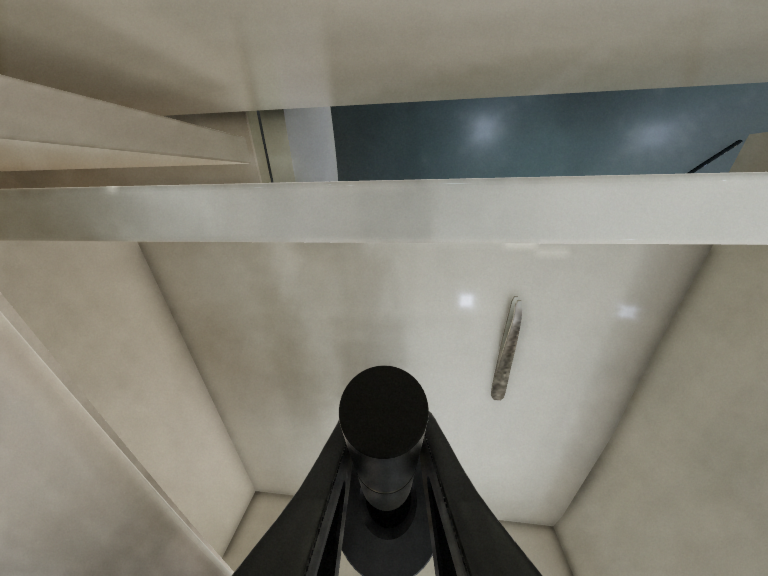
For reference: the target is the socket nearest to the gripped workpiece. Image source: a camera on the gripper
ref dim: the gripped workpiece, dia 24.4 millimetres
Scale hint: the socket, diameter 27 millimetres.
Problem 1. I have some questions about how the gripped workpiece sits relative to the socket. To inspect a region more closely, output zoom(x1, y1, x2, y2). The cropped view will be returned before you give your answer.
zoom(280, 336, 520, 576)
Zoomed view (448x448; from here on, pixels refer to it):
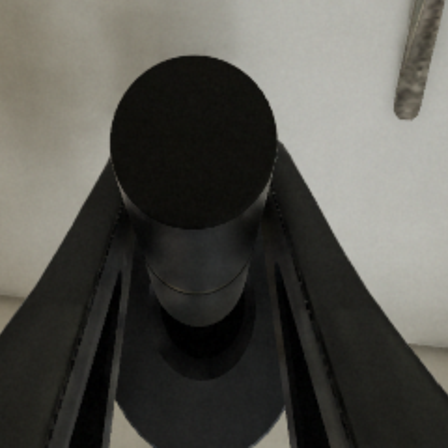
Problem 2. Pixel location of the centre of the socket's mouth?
(201, 301)
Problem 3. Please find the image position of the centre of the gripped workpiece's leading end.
(198, 260)
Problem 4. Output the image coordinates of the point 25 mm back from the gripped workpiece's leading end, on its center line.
(197, 230)
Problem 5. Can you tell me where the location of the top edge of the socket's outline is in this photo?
(200, 234)
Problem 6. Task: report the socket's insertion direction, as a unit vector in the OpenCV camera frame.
[0.02, 0.65, 0.76]
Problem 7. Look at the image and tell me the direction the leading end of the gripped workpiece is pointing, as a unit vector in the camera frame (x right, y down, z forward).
[0.02, 0.77, 0.63]
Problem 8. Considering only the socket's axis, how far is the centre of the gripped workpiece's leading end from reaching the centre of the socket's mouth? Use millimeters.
Unclear when looking along the axis: roughly 0 to 7 mm. A side view would settle it.
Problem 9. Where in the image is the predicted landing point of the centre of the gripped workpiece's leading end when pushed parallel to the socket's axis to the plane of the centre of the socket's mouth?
(198, 261)
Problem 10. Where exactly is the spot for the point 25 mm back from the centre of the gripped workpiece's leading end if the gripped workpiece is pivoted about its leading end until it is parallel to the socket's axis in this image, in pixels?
(196, 255)
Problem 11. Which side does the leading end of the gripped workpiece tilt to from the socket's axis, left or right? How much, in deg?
0°
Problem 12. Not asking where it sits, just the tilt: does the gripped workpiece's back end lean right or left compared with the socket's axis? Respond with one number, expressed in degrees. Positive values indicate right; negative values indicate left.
0
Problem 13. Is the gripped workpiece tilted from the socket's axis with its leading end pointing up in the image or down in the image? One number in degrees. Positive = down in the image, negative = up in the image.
+10
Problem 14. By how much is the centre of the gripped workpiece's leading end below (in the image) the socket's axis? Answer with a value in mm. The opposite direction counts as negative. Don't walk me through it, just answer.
-7.8
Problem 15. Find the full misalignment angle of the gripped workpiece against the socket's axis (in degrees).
10
